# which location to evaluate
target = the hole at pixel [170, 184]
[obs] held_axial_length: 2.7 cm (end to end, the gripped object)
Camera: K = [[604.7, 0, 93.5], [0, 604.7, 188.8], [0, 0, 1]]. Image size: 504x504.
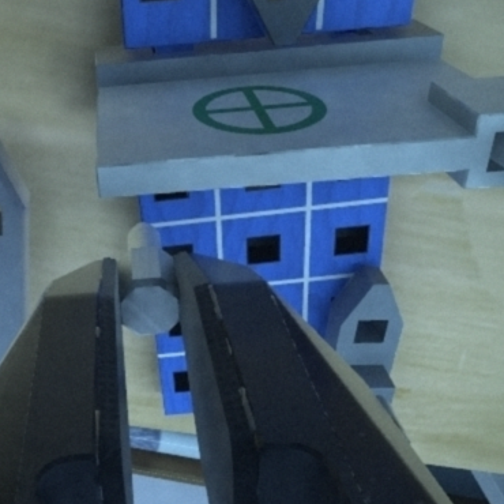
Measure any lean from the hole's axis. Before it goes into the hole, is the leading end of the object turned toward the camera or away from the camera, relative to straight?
away
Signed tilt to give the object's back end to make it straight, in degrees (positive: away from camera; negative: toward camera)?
+4.5°
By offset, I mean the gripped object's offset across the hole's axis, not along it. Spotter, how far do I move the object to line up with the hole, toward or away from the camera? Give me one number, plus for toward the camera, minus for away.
-4.7 mm
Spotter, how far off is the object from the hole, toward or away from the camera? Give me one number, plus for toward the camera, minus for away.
+4.7 mm
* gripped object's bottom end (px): (143, 231)
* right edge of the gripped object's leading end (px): (156, 229)
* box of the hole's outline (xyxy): [152, 168, 188, 200]
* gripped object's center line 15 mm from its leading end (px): (146, 270)
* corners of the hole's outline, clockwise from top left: (152, 172), (185, 168), (188, 196), (155, 200)
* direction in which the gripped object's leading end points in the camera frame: [0.04, -0.41, 0.91]
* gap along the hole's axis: 2.59 cm
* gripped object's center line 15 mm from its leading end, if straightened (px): (148, 276)
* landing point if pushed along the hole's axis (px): (137, 172)
